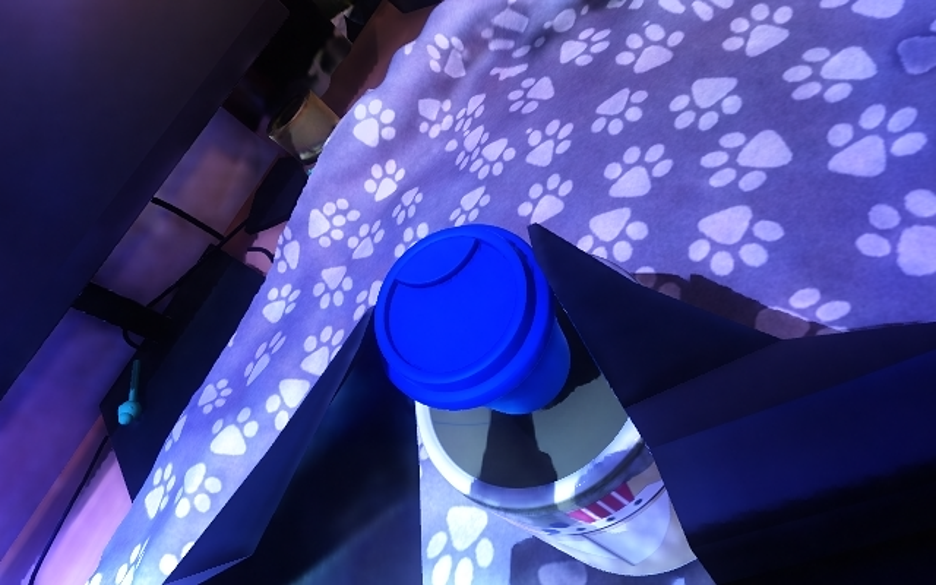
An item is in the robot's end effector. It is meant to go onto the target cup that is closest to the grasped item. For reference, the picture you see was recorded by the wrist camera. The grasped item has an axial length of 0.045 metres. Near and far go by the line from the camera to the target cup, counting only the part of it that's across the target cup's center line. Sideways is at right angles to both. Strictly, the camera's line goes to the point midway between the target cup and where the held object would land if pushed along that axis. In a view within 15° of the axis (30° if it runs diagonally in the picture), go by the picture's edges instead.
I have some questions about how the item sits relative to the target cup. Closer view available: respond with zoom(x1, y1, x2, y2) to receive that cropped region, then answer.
zoom(320, 45, 860, 585)
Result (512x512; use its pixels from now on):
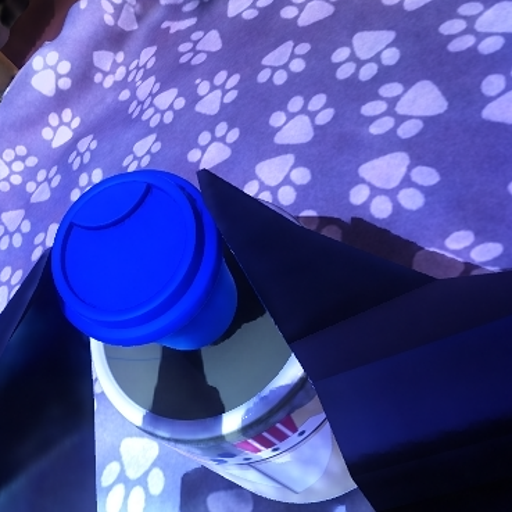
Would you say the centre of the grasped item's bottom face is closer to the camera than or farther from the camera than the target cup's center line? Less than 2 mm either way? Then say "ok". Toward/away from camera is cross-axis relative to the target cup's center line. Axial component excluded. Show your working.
Leading end at [189, 301], target cup at [193, 303]
Gap along the axis ≈ 7.8 mm
Pushed straight on, it lands at [203, 311]
Its miss has a component of 13.2 px closer to the camera
Scale that way ≈ 2.82 px/mm
Offset = 13.2 / 2.82 = 4.7 mm
So: closer
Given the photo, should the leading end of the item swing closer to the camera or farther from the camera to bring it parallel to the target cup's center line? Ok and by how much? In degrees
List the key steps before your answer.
If it were straight, the item would be seen about 38° from end-on
It's seen about 24° from end-on
Its back end leans 38 - 24 = 14° closer to the camera, so its leading end points farther from the camera
So: 14 degrees closer
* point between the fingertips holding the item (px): [130, 228]
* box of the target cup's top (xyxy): [92, 193, 324, 441]
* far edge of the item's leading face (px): [156, 275]
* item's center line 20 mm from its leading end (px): [163, 279]
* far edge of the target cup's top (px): [123, 249]
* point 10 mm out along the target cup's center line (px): [175, 290]
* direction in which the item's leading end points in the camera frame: [0.40, 0.38, 0.83]
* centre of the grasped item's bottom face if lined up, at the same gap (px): [179, 293]
